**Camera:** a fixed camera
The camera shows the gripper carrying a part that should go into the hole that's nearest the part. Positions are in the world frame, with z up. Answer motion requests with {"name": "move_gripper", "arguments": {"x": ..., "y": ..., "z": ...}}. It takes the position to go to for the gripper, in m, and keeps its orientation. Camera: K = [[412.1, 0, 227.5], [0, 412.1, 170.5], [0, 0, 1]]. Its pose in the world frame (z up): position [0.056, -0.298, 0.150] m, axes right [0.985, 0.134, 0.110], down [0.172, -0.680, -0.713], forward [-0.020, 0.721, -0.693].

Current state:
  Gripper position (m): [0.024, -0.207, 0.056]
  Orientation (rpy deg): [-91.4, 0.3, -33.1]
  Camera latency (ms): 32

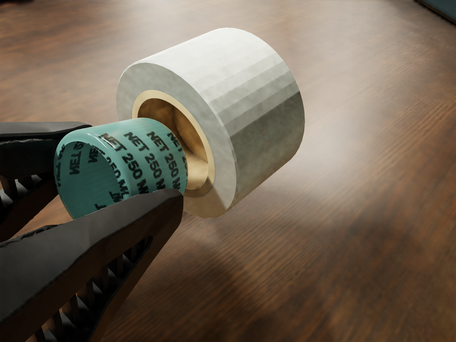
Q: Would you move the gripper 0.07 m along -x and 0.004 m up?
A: {"name": "move_gripper", "arguments": {"x": -0.046, "y": -0.207, "z": 0.060}}

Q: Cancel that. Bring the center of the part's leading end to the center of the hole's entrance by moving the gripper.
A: {"name": "move_gripper", "arguments": {"x": 0.028, "y": -0.202, "z": 0.060}}
